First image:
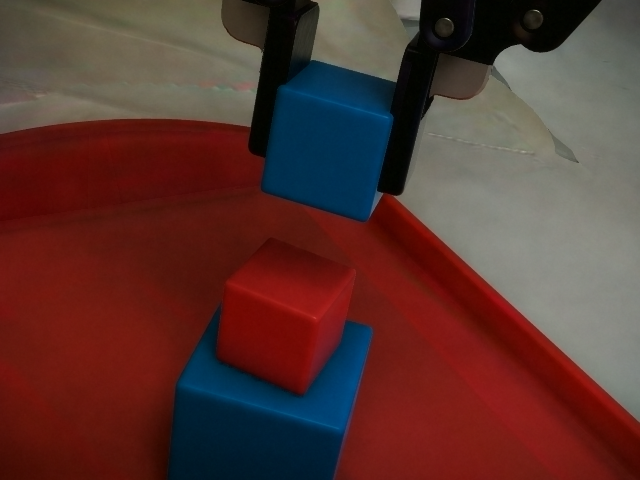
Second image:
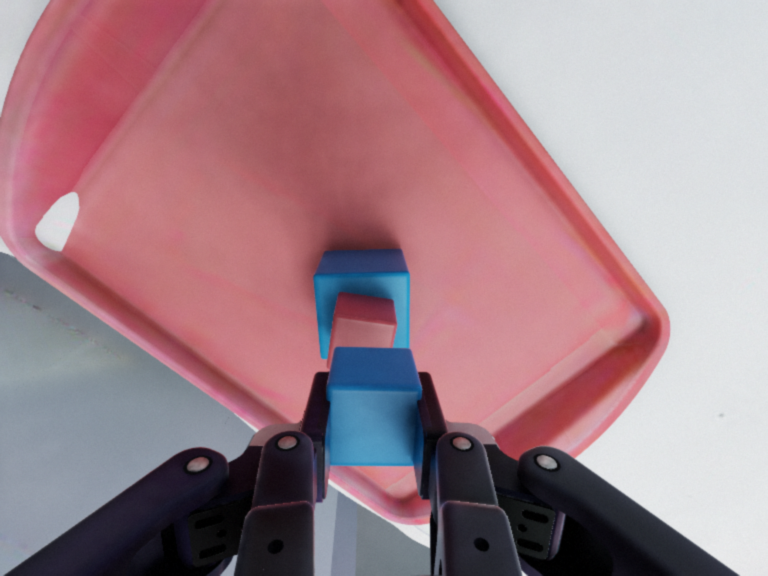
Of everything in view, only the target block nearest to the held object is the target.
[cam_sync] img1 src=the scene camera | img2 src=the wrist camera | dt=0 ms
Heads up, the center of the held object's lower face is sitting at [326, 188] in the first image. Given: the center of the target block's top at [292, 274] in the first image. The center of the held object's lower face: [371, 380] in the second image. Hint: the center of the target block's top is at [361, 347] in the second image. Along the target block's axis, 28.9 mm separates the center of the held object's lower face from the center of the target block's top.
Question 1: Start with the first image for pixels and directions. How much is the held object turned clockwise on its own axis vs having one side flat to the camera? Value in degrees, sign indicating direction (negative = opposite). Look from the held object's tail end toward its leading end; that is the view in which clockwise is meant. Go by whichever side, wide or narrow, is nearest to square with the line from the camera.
11
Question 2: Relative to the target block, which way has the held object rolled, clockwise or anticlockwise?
anticlockwise
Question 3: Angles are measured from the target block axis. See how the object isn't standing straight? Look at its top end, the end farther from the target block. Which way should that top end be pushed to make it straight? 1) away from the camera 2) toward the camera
2
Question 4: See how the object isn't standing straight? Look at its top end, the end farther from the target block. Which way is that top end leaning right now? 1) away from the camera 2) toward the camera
1
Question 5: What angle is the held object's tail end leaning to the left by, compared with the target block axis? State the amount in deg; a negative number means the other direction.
-1
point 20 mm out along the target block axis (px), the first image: [303, 215]
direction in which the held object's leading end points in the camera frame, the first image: [-0.19, 0.87, 0.46]
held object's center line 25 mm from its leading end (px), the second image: [372, 420]
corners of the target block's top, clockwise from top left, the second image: [333, 314], [398, 323], [386, 377], [325, 370]
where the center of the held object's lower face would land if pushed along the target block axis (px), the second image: [371, 343]
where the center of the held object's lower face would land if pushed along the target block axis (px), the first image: [310, 275]
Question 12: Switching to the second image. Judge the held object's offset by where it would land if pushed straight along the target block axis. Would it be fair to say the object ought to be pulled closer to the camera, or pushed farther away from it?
pushed
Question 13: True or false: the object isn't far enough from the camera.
True
